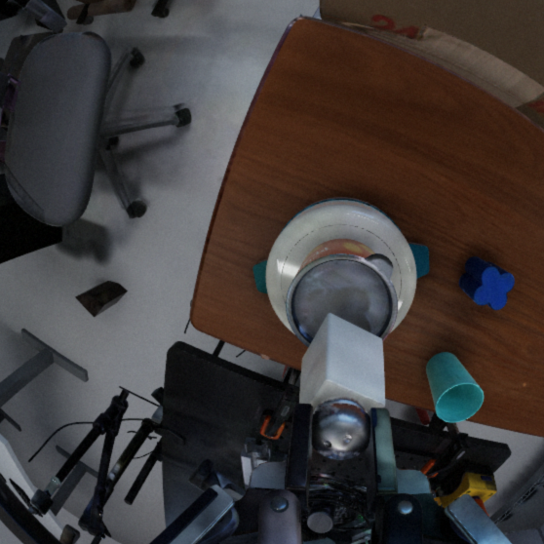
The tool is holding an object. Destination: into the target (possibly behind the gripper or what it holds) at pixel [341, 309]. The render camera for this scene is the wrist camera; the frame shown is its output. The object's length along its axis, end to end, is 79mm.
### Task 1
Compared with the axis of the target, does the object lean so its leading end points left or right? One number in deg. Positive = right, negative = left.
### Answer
0
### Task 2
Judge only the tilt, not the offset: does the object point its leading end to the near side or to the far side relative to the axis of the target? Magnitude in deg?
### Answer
2° to the far side
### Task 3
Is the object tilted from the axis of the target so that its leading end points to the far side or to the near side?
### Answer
Far side
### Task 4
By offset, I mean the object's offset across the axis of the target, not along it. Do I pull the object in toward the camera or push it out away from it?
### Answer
Pull it in toward the camera, 22.3 mm.
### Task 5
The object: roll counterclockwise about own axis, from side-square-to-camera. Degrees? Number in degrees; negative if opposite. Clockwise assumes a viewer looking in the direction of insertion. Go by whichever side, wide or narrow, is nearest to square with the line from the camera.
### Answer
-28
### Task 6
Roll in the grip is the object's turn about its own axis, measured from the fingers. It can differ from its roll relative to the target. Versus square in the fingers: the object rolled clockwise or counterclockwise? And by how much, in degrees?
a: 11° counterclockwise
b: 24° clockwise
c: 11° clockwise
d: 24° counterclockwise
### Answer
b
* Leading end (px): (341, 349)
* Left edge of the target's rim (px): (291, 308)
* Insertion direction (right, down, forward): [0.03, -0.35, 0.94]
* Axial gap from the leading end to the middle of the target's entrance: 5.9 mm
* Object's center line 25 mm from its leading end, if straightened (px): (341, 373)
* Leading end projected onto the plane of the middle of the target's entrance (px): (341, 344)
